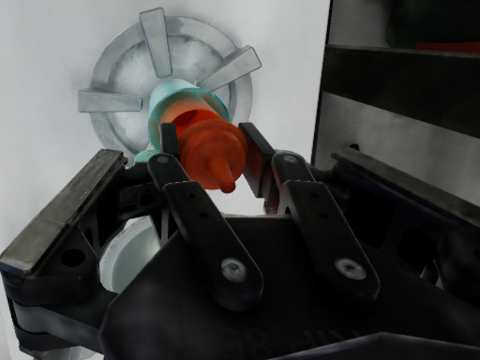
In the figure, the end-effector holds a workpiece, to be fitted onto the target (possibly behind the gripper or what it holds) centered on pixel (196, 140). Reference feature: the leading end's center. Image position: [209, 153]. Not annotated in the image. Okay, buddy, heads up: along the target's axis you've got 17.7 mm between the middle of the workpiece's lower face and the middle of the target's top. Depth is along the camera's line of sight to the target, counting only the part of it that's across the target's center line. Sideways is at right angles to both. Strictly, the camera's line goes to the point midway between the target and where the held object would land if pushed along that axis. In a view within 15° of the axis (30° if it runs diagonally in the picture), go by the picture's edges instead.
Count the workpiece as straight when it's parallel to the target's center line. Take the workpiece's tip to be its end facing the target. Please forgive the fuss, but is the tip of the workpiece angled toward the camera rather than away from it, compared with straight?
Yes
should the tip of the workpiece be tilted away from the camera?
yes
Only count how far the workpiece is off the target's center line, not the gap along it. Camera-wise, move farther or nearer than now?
Nearer
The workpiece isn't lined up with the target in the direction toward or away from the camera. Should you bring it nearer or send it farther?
Nearer
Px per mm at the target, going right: 1.9
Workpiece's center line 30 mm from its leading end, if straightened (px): [227, 182]
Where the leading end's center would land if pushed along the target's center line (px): [202, 141]
